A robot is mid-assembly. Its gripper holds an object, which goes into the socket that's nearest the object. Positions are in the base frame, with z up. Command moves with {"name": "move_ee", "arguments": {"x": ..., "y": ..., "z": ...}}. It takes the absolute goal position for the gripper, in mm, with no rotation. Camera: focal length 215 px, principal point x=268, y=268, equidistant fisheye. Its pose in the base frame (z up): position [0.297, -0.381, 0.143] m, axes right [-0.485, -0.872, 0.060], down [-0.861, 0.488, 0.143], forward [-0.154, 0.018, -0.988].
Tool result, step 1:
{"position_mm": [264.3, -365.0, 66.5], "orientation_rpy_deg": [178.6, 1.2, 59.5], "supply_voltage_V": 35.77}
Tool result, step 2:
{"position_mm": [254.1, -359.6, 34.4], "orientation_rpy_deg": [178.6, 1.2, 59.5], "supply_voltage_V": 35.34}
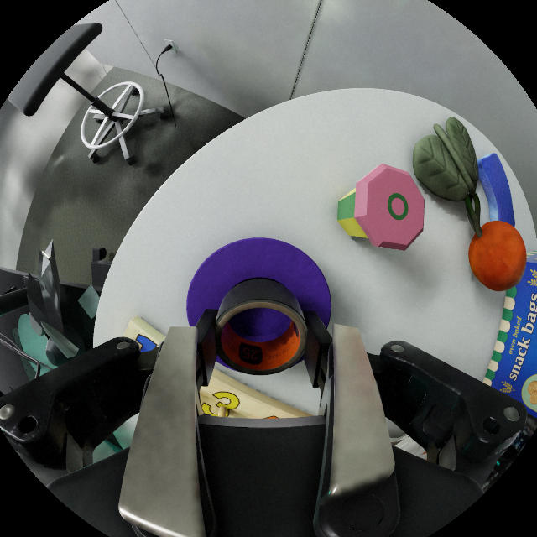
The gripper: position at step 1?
[264.3, -365.0, 66.5]
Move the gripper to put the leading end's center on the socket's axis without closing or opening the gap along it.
{"name": "move_ee", "arguments": {"x": 252.1, "y": -358.4, "z": 34.4}}
